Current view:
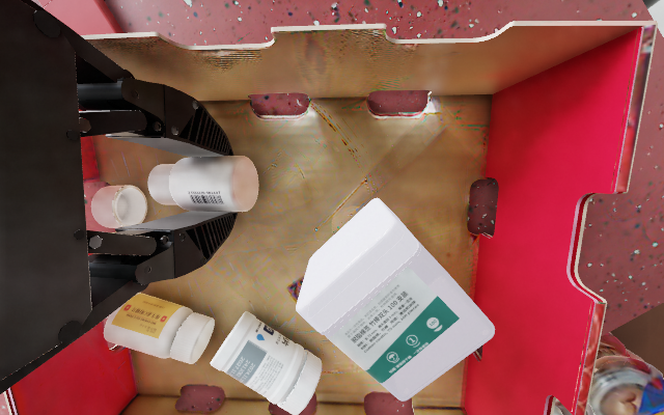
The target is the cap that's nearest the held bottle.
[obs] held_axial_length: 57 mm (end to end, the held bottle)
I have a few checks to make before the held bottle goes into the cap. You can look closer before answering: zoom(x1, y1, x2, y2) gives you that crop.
zoom(0, 50, 260, 310)
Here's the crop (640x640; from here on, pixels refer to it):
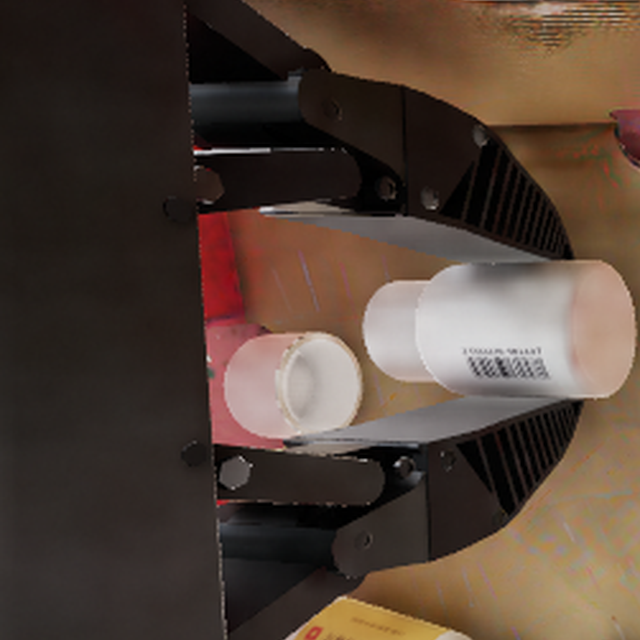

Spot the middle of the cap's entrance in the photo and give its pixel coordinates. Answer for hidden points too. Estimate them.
(323, 385)

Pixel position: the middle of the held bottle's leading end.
(407, 331)

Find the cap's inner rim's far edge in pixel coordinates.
(358, 383)

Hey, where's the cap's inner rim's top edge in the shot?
(320, 339)

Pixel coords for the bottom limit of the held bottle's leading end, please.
(408, 380)

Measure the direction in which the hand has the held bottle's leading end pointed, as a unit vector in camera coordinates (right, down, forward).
[-0.98, -0.01, 0.20]

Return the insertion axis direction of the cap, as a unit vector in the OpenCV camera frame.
[-1.00, 0.01, 0.06]

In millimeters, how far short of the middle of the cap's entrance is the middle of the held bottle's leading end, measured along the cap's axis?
34.4 mm

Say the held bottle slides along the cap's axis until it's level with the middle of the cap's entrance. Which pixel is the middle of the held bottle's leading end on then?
(283, 332)

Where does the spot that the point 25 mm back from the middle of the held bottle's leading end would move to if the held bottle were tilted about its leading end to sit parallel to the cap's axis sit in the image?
(499, 330)

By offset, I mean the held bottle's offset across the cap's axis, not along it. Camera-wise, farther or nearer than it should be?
Nearer

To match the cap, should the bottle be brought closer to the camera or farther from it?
Farther

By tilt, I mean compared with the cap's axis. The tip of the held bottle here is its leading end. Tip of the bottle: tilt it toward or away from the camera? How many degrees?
Toward, 8°

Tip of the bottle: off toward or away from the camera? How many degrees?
Away, 8°
